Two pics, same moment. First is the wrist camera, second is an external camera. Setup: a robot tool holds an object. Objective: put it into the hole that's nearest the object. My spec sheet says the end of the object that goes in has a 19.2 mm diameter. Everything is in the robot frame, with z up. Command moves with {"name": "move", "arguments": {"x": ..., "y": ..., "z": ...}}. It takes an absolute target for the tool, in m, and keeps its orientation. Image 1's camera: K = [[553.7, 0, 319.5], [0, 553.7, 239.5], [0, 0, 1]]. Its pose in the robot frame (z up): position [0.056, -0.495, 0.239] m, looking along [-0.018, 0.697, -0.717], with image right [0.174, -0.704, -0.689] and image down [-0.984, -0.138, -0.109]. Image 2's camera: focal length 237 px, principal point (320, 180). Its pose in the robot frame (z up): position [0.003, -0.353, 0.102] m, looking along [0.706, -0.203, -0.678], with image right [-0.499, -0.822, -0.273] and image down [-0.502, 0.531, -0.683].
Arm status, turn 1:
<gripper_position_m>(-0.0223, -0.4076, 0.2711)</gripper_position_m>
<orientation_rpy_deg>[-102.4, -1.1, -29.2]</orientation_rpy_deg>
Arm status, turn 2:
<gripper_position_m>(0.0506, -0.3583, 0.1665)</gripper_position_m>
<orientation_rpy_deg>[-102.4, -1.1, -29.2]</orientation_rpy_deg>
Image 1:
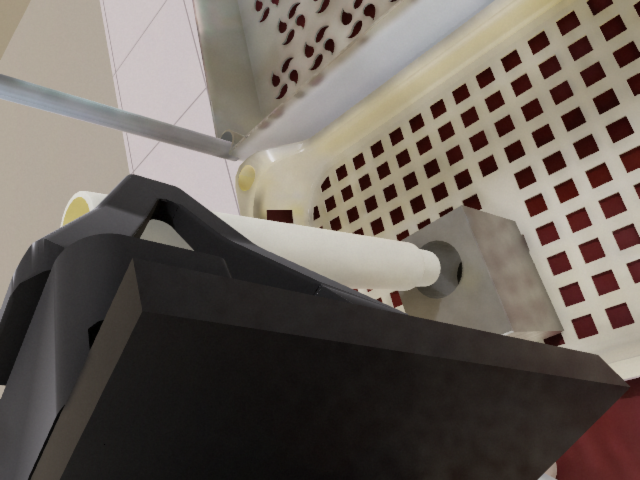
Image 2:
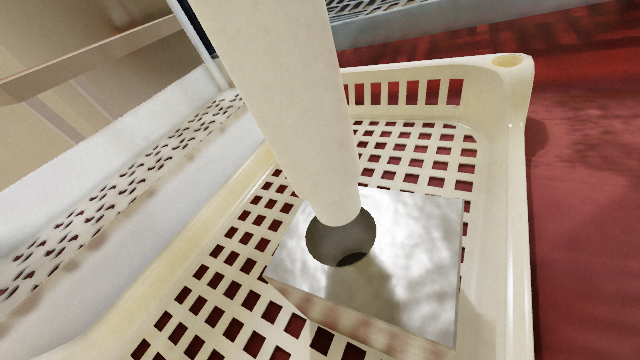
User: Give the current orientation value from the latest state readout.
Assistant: [-102.4, -1.1, -29.2]
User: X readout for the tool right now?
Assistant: 0.0506 m
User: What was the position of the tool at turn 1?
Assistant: (-0.0223, -0.4076, 0.2711)
